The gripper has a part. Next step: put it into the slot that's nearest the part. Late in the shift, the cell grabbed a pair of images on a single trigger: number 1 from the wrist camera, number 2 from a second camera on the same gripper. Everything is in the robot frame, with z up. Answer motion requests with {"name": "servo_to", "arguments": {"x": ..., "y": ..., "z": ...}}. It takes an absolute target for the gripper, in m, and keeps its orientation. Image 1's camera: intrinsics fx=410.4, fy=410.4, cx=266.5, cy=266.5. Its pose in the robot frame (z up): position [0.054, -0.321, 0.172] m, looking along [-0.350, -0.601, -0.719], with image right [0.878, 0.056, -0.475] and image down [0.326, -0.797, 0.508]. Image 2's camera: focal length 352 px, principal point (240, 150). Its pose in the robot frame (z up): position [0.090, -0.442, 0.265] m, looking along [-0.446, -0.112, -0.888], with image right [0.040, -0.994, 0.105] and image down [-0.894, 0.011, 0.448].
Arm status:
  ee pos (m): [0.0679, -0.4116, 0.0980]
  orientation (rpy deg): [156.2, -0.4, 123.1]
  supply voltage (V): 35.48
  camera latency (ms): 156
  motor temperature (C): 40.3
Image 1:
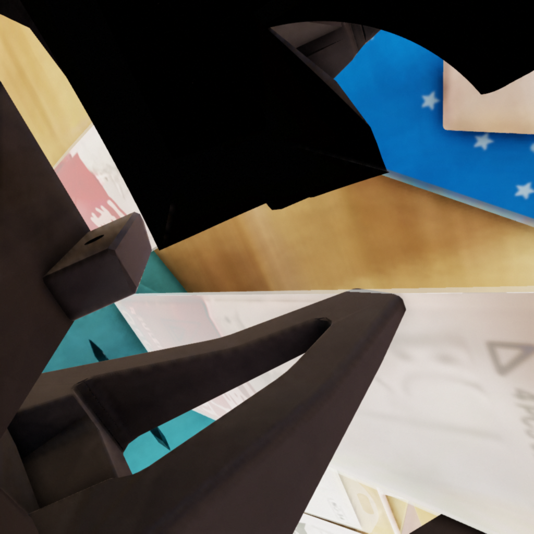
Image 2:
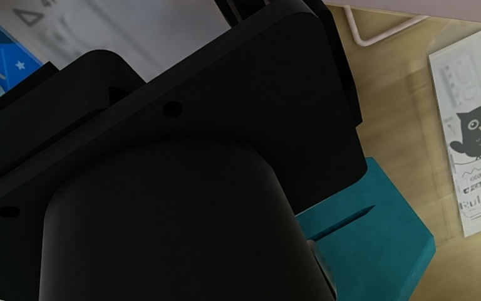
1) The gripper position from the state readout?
[0.0679, -0.4116, 0.0980]

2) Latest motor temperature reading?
40.3 C

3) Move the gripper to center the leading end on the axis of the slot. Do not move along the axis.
{"name": "servo_to", "arguments": {"x": 0.0703, "y": -0.4290, "z": 0.1178}}
